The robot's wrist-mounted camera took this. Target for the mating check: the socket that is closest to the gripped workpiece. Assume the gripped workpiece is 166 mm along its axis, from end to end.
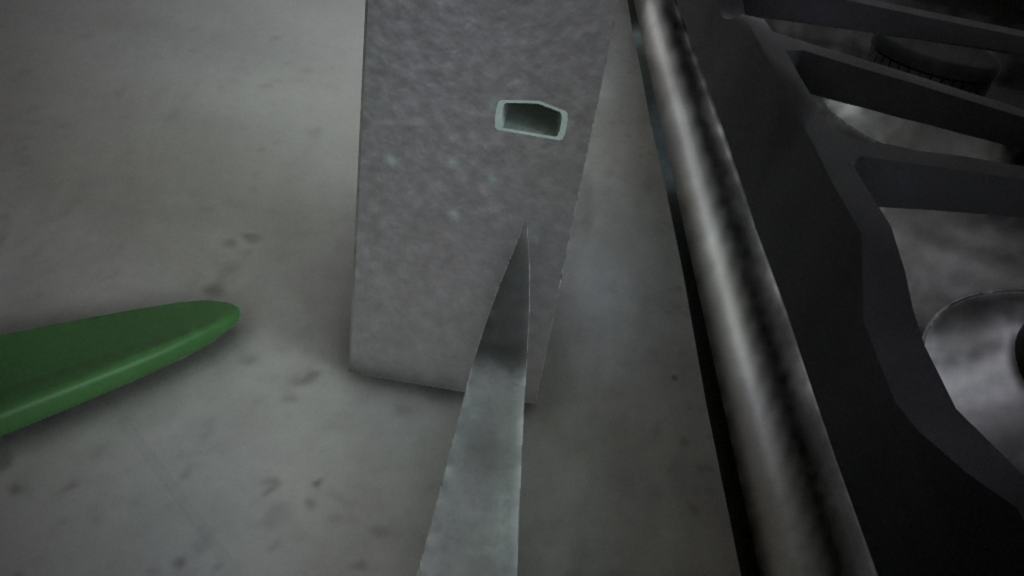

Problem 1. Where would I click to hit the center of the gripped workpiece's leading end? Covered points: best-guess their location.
x=525, y=223
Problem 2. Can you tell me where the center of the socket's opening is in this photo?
x=531, y=117
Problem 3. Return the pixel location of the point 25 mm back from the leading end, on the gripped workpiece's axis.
x=507, y=339
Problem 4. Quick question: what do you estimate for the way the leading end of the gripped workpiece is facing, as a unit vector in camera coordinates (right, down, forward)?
[0.09, -0.57, 0.82]
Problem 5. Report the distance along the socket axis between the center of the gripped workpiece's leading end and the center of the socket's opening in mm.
21.5 mm
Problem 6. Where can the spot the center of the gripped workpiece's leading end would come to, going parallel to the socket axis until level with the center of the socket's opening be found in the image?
x=536, y=155
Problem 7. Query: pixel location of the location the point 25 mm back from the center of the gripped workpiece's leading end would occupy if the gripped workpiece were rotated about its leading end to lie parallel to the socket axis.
x=507, y=334
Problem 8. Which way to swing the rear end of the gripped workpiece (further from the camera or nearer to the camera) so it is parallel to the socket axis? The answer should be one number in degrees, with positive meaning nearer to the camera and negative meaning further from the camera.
2
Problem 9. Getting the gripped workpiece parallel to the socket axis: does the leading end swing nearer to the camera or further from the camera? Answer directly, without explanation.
further
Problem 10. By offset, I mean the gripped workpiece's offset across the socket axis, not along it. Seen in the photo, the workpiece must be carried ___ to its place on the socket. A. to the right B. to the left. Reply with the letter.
B
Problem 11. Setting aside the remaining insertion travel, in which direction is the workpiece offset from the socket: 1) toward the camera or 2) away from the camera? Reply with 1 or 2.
2
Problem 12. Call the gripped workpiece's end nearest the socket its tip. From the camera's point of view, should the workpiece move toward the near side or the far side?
Toward the near side.
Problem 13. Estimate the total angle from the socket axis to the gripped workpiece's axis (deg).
2
